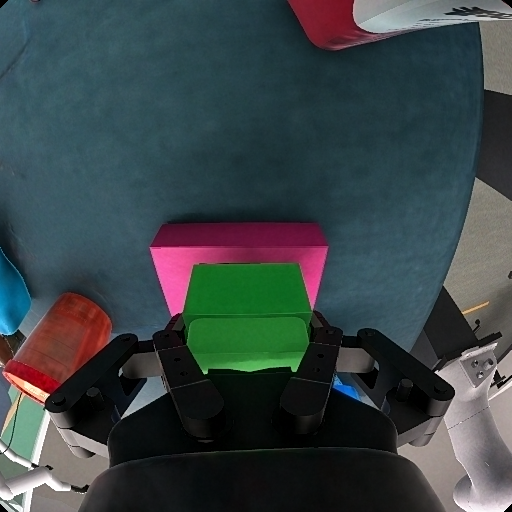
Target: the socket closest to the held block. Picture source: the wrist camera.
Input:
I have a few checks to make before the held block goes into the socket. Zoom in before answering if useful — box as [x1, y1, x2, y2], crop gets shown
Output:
[100, 130, 360, 390]
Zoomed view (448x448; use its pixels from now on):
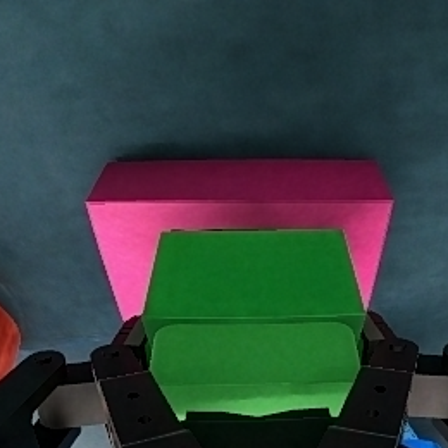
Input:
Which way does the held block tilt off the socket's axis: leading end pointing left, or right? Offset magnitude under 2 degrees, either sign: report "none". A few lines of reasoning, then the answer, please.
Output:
Leading end at (252, 293)
30 mm back along its center line: (254, 358)
If it were straight, that would be at (252, 358)
The difference has a component of 1.6 px right
At about 3.0 px/mm, that's 1.6 / 3.0 = 0.5 mm
Its rear end leans asin(0.5 / 30) = 1° that way, so its leading end points left
=> none
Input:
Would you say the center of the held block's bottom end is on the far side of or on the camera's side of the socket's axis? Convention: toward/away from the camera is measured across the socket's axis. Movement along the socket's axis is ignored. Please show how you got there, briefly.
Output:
Leading end at (252, 293), socket at (253, 286)
Gap along the axis ≈ 24.0 mm
Pushed straight in, it lands at (253, 251)
Its miss has a component of 35.3 px towards the camera
Scale that way ≈ 1.62 px/mm
Offset = 35.3 / 1.62 = 21.8 mm
=> Camera's side
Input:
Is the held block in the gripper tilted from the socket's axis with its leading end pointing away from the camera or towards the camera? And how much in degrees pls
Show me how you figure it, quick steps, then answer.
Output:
Leading end at (252, 293)
30 mm back along its center line: (254, 358)
If it were straight, that would be at (252, 358)
The difference has a component of 0.2 px away from the camera
At about 1.63 px/mm, that's 0.2 / 1.63 = 0.1 mm
Its rear end leans asin(0.1 / 30) = 0° that way
=> 0 degrees
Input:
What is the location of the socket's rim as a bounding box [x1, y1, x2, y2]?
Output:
[169, 228, 335, 330]
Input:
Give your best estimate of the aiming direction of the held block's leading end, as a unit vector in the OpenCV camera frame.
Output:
[-0.04, -0.61, 0.79]
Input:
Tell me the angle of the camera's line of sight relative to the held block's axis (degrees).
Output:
48
